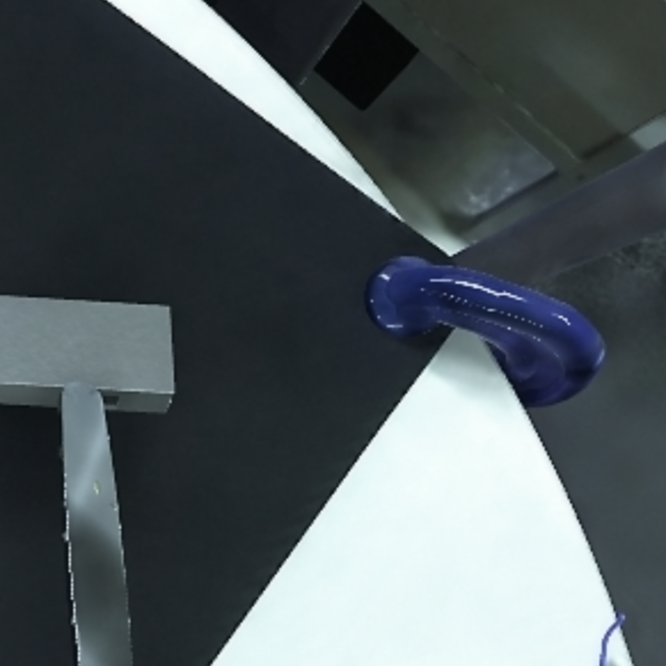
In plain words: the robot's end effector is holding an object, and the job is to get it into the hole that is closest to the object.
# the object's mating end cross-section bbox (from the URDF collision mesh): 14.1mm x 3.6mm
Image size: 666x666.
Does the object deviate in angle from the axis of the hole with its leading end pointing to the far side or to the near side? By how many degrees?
Far side, 1°
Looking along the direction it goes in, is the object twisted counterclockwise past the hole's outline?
No.
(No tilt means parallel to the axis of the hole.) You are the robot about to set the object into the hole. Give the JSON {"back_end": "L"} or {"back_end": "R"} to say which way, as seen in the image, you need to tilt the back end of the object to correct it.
{"back_end": "L"}
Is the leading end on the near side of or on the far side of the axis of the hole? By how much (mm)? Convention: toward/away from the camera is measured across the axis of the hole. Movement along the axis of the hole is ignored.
Near side, 10 mm
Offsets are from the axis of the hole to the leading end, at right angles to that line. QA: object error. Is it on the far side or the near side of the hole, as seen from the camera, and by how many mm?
Near side, 10 mm
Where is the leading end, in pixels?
[78, 385]
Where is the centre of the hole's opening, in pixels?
[93, 399]
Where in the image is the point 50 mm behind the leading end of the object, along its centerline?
[93, 542]
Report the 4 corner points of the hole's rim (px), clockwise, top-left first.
[68, 393], [119, 396], [116, 404], [67, 401]
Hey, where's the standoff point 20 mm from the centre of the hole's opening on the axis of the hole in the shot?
[93, 456]
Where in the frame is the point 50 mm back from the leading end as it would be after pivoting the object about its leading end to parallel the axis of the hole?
[77, 545]
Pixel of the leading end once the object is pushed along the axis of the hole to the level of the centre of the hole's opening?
[79, 379]
